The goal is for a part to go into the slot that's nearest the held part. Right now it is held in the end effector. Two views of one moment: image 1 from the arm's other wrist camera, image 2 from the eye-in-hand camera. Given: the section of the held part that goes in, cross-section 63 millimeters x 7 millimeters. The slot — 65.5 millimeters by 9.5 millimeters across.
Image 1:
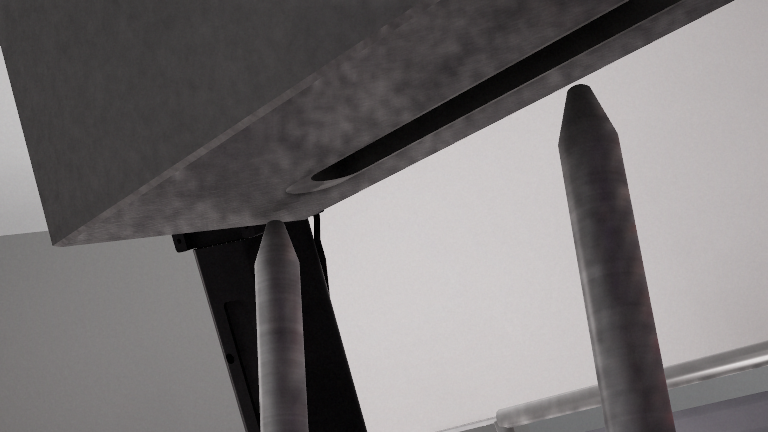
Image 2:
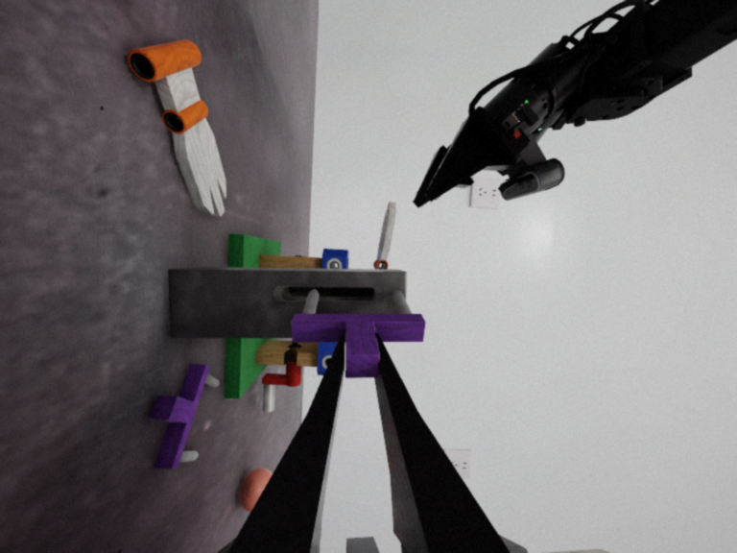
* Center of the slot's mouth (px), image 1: (496, 86)
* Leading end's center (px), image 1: (405, 164)
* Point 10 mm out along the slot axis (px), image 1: (523, 160)
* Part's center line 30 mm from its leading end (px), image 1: (427, 378)
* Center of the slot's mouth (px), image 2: (328, 293)
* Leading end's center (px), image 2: (355, 291)
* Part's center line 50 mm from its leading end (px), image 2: (359, 329)
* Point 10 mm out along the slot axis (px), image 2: (327, 295)
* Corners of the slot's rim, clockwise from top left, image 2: (281, 286), (375, 287), (375, 301), (281, 300)
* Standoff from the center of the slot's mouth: 2.9 mm
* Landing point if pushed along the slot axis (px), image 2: (356, 290)
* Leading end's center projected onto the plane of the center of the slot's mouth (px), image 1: (398, 145)
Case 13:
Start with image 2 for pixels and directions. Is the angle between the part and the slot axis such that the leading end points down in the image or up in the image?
Up
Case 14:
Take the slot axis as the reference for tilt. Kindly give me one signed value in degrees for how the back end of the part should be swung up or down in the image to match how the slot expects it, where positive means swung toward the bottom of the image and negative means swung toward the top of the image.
-16°
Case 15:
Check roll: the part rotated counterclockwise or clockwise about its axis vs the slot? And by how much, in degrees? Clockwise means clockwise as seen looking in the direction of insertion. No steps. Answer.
Clockwise, 1 deg
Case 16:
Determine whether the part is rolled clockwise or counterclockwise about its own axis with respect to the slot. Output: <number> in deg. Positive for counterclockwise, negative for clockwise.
-1
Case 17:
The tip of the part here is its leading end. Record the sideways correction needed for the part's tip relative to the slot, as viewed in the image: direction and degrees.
Right, 2°
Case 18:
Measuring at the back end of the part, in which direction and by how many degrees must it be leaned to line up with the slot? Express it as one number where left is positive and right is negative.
+2°
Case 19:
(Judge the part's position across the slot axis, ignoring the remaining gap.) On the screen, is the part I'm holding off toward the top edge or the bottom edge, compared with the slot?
top
